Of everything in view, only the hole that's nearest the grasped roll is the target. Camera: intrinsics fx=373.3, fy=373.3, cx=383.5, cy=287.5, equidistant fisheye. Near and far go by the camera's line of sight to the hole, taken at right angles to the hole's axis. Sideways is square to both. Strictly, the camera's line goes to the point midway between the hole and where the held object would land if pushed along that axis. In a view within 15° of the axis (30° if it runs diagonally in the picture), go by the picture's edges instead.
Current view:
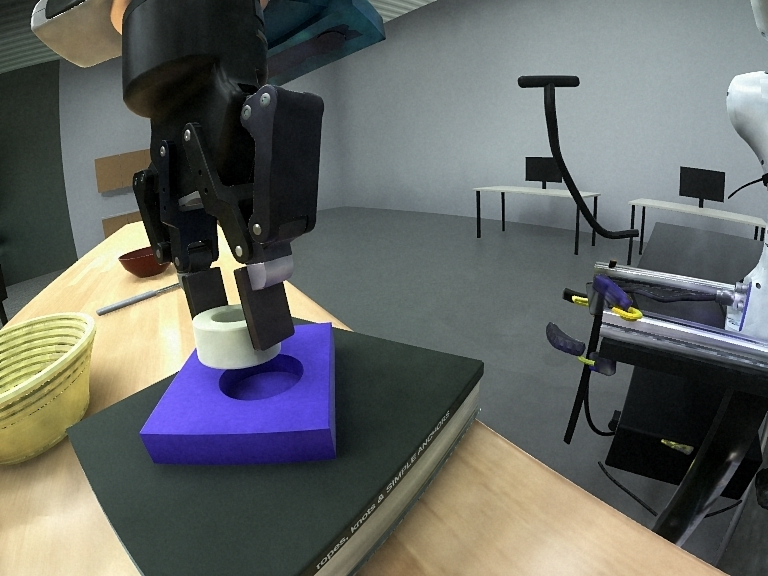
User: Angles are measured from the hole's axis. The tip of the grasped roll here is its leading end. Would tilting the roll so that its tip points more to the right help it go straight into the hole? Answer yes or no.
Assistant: yes
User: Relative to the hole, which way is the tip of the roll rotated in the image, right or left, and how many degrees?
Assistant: Left, 5 degrees
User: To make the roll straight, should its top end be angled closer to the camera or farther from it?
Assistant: It should be angled closer to the camera.
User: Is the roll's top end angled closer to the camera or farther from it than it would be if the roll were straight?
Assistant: It's angled farther from the camera.
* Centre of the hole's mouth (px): [260, 374]
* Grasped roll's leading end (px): [239, 352]
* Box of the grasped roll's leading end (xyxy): [198, 337, 281, 370]
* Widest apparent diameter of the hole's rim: 86 px
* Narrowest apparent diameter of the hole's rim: 44 px
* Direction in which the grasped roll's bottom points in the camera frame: [0.02, 0.98, 0.22]
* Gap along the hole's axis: 14 mm
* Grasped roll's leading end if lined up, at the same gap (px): [255, 351]
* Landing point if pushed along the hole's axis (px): [245, 375]
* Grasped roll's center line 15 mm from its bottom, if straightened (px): [233, 325]
